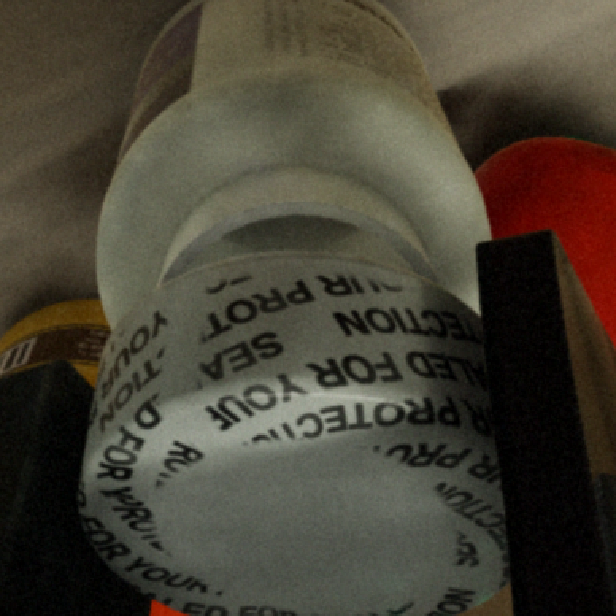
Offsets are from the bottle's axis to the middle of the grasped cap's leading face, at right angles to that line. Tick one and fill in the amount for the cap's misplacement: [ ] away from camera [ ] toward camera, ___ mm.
Toward camera, 2.0 mm
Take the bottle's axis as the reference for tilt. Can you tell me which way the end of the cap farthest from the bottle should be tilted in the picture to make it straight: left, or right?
Right
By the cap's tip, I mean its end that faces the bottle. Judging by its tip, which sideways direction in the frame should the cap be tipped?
Left
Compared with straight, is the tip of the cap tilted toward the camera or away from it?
The tip is tilted 26° toward the camera.
